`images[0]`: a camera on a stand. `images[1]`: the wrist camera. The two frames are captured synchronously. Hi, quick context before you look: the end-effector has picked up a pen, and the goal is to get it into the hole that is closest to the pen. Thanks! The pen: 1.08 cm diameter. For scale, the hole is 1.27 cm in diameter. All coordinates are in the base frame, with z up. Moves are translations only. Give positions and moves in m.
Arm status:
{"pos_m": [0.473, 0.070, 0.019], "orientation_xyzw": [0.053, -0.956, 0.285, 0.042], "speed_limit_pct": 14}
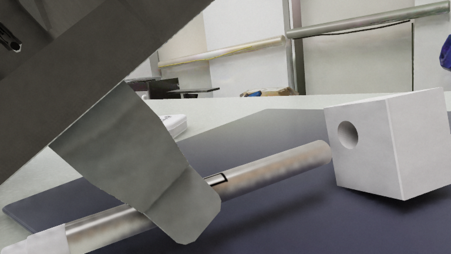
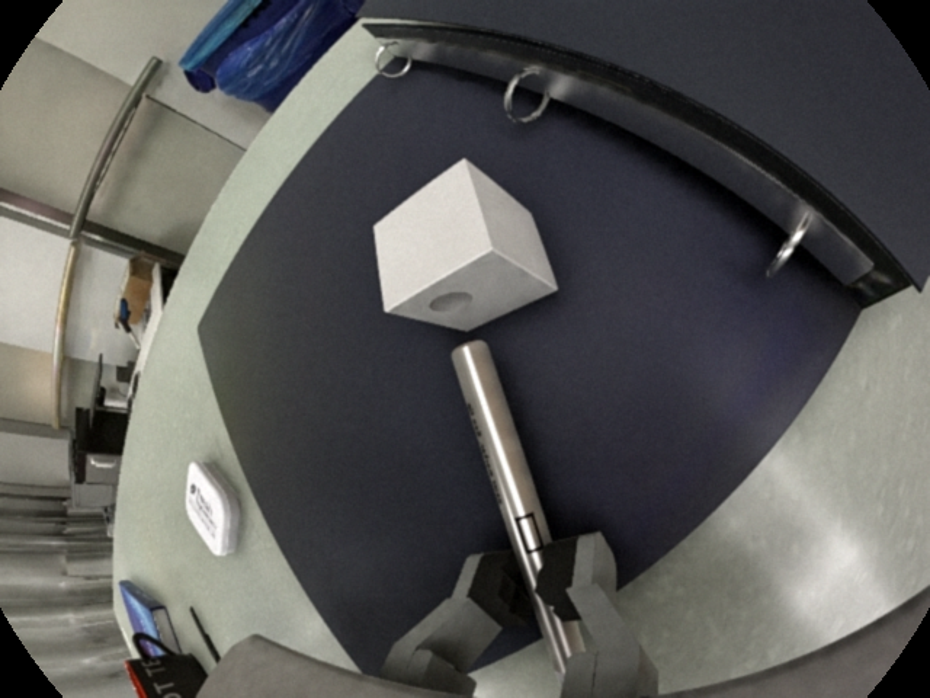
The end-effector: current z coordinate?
0.019
